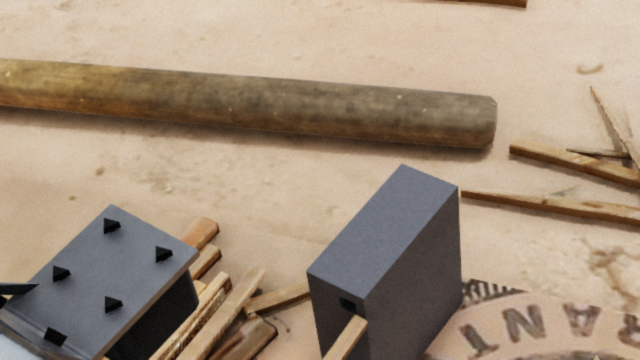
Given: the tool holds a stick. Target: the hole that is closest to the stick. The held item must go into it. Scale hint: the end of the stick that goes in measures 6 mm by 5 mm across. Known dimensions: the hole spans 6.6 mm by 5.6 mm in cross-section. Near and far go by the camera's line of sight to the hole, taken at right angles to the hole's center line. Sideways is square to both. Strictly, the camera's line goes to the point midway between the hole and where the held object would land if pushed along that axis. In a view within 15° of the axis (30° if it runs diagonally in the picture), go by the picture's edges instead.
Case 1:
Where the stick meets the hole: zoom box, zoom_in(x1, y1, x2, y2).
zoom_in(320, 260, 420, 360)
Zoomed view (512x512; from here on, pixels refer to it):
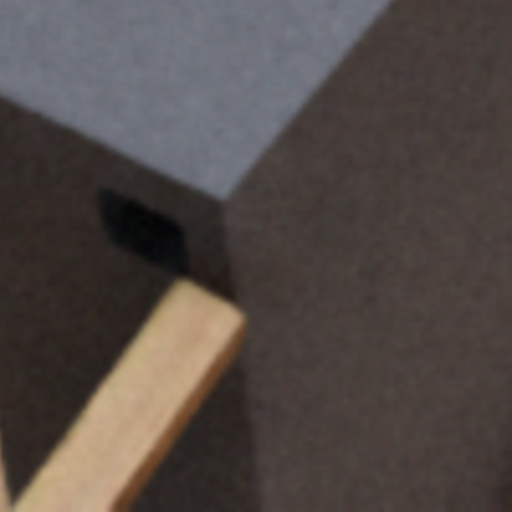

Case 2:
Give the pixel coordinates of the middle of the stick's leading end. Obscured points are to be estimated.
[212, 308]

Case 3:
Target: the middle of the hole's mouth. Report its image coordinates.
[143, 232]

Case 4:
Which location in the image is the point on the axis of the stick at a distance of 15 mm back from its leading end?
[77, 502]

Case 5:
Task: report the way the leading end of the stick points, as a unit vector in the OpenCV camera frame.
[0.56, -0.74, 0.37]

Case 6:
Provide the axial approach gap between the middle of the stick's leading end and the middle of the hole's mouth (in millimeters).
2.3 mm

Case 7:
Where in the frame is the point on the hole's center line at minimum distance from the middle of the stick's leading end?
[122, 256]

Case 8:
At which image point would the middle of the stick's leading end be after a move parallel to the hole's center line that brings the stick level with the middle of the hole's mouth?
[233, 283]

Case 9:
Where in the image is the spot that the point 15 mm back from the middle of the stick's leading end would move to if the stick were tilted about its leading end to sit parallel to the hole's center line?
[73, 477]

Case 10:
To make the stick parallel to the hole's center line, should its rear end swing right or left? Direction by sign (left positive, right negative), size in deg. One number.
5

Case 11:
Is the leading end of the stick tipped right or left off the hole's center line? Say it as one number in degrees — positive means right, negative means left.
-5

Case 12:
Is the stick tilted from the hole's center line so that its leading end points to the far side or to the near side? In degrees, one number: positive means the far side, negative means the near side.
-11

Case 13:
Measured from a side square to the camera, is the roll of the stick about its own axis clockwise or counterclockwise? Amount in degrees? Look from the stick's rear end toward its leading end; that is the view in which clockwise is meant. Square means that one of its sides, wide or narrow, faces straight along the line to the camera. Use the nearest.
counterclockwise, 17°

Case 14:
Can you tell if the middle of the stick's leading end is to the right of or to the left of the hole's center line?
right

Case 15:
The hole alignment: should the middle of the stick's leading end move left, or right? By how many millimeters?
left, 6.3 mm

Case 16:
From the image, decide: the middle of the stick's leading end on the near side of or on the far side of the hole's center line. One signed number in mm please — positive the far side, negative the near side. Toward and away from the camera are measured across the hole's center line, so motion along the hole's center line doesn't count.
-2.5

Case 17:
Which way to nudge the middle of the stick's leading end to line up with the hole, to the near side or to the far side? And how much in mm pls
far side, 2.5 mm
